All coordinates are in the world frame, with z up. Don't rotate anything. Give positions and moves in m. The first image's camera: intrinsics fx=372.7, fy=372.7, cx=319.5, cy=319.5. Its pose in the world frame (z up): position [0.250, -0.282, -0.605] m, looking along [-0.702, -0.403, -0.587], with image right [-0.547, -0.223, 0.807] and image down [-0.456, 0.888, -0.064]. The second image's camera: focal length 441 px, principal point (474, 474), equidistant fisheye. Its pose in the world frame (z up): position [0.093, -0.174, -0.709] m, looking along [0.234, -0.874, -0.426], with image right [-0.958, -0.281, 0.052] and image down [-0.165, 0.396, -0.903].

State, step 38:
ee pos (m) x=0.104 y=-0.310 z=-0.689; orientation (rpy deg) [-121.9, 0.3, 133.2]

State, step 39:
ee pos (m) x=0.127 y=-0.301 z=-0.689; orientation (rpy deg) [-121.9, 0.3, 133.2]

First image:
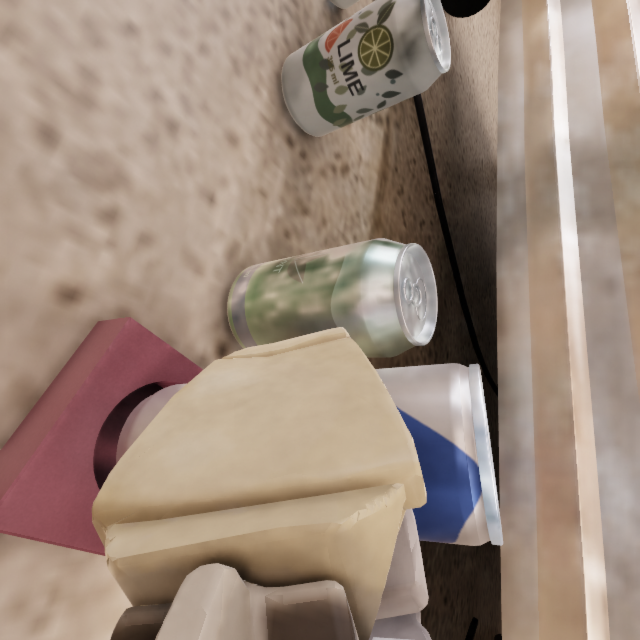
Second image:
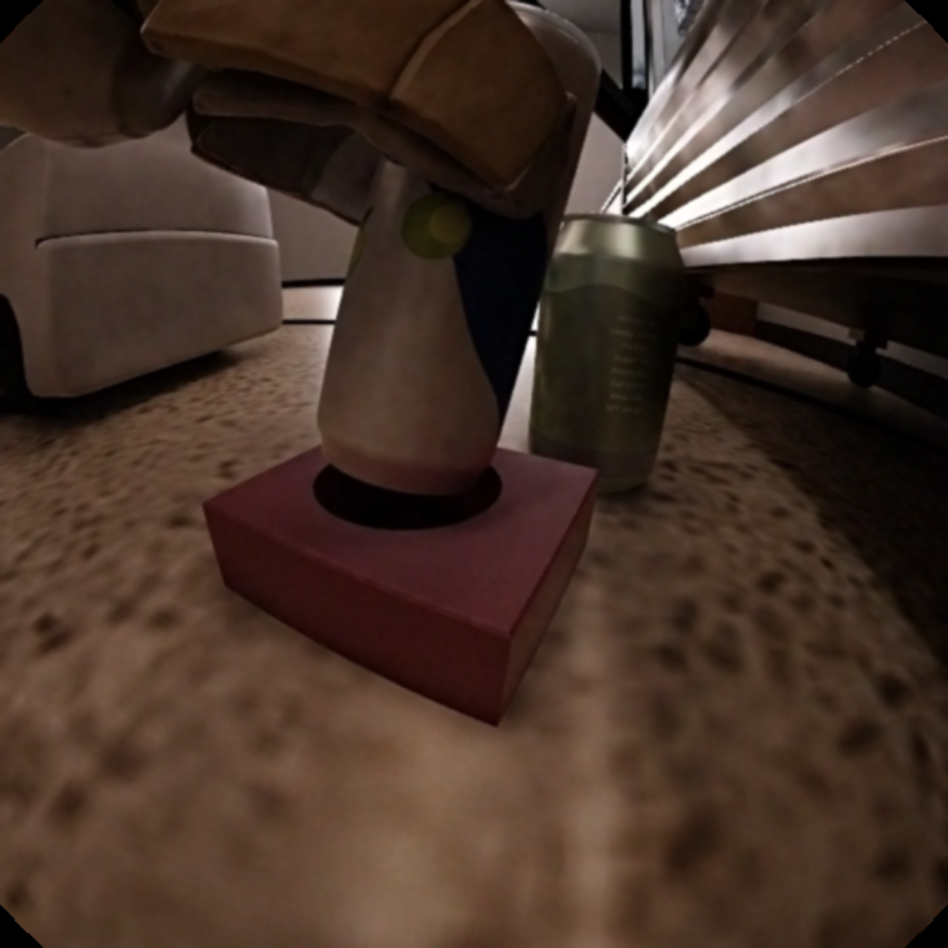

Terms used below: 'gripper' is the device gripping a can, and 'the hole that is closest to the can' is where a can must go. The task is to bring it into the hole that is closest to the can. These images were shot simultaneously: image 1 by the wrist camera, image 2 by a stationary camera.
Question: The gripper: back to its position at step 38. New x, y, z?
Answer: x=0.104 y=-0.310 z=-0.689
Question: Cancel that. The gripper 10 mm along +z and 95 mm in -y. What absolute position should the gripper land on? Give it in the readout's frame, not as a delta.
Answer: x=0.127 y=-0.396 z=-0.679
